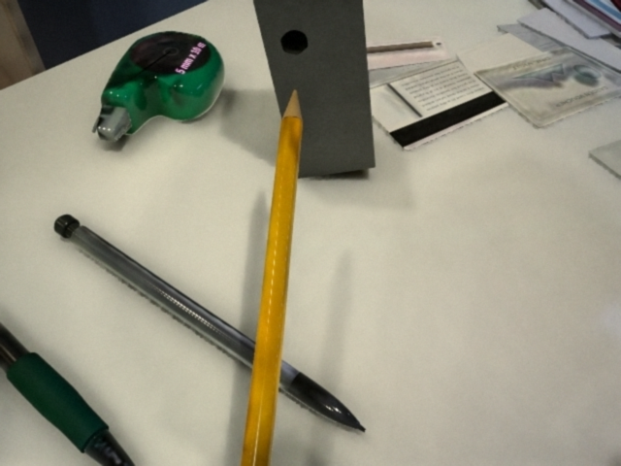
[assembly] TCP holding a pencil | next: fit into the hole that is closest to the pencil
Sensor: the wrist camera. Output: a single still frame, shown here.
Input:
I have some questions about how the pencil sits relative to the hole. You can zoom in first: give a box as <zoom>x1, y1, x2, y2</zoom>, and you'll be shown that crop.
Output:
<zoom>220, 10, 390, 180</zoom>
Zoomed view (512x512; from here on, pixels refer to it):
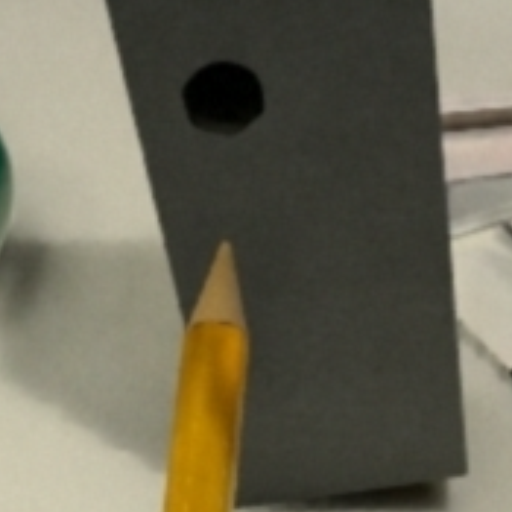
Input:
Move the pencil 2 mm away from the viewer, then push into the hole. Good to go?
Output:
Not yet. That move goes the wrong way. Swing the pencil's tail end 7° to the right and 13° toward the viewer, pivoting on its leading end. Shift the pencil 2 mm toward the viewer. Then push it straight in.
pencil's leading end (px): (226, 242)
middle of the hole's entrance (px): (223, 99)
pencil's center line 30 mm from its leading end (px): (203, 461)
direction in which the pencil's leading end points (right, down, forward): [0.07, -0.89, 0.45]
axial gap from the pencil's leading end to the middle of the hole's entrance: 27 mm
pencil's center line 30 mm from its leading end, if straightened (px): (235, 417)
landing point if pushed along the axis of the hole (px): (219, 113)
